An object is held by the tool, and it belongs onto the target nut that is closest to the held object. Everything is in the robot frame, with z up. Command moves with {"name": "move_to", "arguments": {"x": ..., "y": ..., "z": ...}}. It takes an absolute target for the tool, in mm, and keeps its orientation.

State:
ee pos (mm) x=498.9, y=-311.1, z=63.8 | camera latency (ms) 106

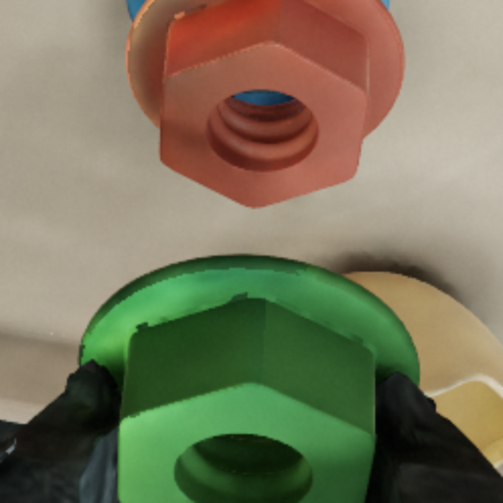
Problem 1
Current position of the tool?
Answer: x=498.9, y=-311.1, z=63.8

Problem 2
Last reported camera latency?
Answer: 106 ms

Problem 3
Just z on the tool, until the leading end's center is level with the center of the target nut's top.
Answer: {"name": "move_to", "arguments": {"x": 498.9, "y": -311.1, "z": 31.5}}
